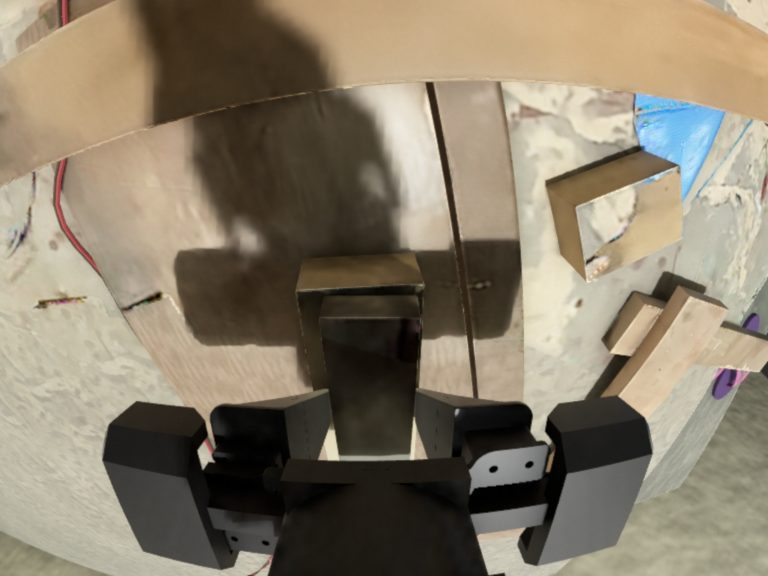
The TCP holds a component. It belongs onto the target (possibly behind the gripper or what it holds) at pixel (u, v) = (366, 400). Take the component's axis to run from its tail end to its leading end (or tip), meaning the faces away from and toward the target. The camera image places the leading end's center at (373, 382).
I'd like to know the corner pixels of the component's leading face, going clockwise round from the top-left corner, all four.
(323, 294), (417, 294), (408, 442), (341, 442)
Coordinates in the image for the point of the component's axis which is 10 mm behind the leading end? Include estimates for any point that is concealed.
(372, 396)
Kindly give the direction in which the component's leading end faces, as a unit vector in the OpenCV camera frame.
[0.00, -0.51, 0.86]
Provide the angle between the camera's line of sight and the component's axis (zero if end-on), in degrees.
45
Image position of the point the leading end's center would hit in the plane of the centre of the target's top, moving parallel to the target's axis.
(372, 377)
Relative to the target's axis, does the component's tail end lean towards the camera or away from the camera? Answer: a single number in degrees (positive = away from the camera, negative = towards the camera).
0
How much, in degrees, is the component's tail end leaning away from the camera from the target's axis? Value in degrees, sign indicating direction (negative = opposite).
0
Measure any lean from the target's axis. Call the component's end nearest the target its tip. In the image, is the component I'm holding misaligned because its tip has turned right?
Yes
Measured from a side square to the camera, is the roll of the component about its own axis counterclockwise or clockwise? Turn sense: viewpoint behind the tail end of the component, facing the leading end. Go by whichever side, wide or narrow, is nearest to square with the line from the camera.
counterclockwise
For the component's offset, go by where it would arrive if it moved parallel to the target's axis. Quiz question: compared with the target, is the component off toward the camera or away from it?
Toward it
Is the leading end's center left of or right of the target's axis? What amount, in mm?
4 mm right
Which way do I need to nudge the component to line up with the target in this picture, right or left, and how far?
Left, 4 mm
